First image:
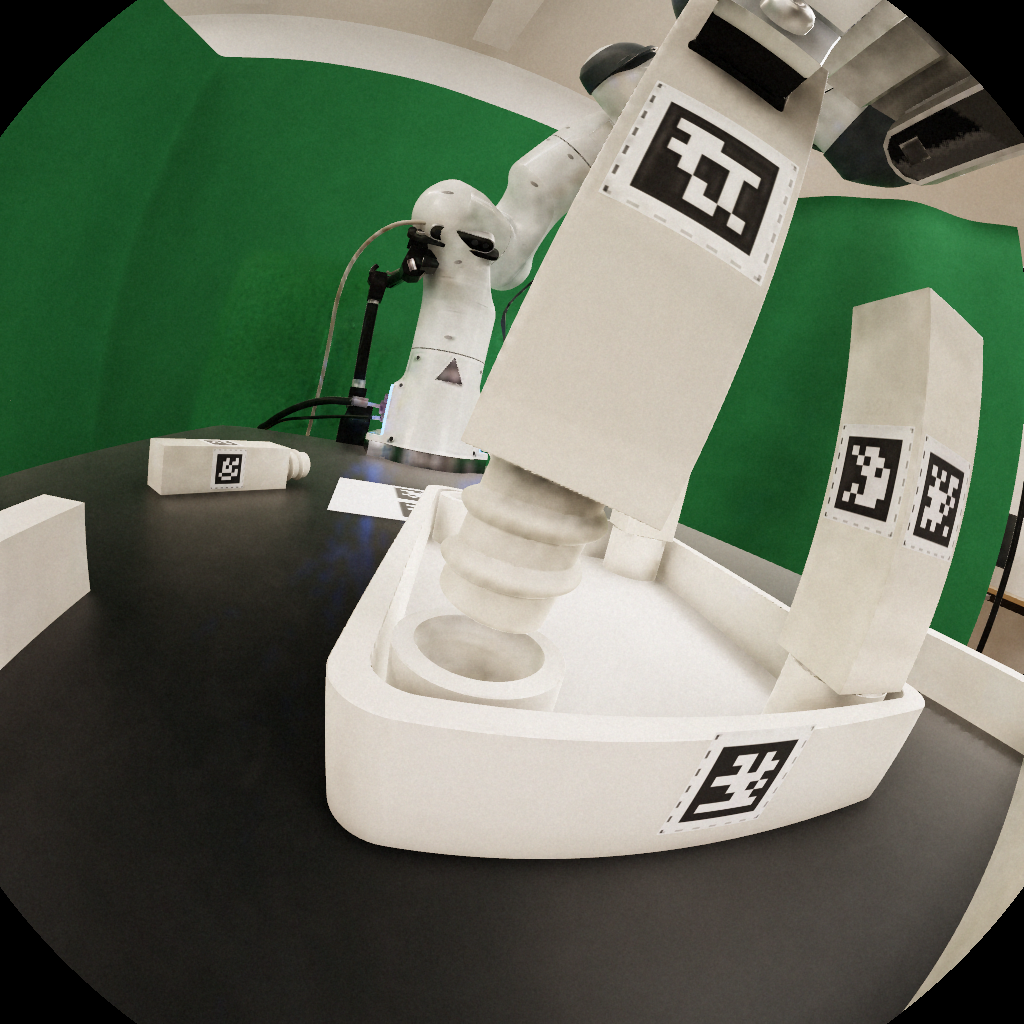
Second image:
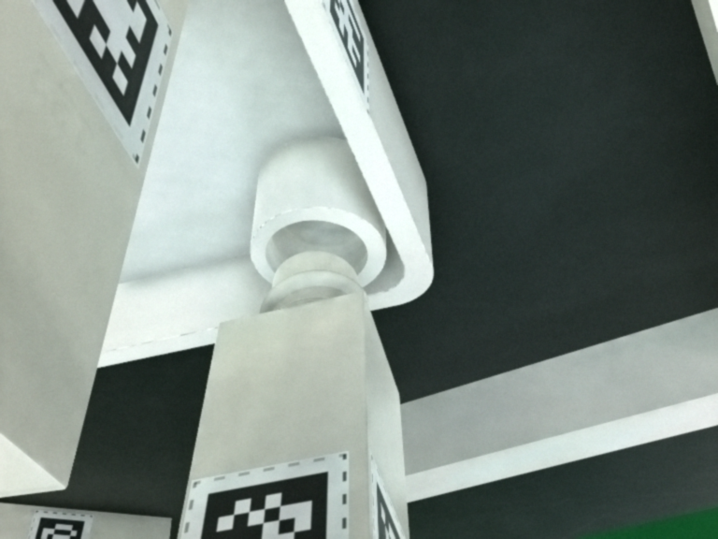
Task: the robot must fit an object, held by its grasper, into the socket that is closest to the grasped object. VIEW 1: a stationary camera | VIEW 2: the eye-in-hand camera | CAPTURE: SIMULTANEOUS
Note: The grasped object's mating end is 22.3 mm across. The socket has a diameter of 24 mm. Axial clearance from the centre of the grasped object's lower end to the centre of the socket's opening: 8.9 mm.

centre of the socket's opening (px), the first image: (480, 644)
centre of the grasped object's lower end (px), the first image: (490, 602)
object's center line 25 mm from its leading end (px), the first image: (551, 474)
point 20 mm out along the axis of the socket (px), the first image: (502, 542)
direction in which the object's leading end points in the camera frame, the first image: [-0.41, 0.89, 0.22]
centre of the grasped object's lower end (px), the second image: (316, 283)
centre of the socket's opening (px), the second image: (316, 255)
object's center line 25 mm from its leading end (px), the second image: (312, 357)
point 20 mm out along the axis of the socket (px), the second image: (313, 322)
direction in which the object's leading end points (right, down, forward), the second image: [-0.01, -0.60, 0.80]
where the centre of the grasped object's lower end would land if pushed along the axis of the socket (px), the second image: (317, 255)
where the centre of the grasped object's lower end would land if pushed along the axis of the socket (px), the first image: (481, 645)
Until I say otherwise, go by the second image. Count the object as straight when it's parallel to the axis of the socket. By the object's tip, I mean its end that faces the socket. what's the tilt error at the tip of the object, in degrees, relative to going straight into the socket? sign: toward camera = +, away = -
-12.4°
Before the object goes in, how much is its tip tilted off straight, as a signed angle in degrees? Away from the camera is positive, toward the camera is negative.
+12.4°
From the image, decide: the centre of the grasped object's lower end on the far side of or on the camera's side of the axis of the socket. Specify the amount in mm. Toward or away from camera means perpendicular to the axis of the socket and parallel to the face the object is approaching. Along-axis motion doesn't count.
0.2 mm to the camera's side
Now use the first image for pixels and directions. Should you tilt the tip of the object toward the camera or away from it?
toward
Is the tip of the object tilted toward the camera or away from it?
away
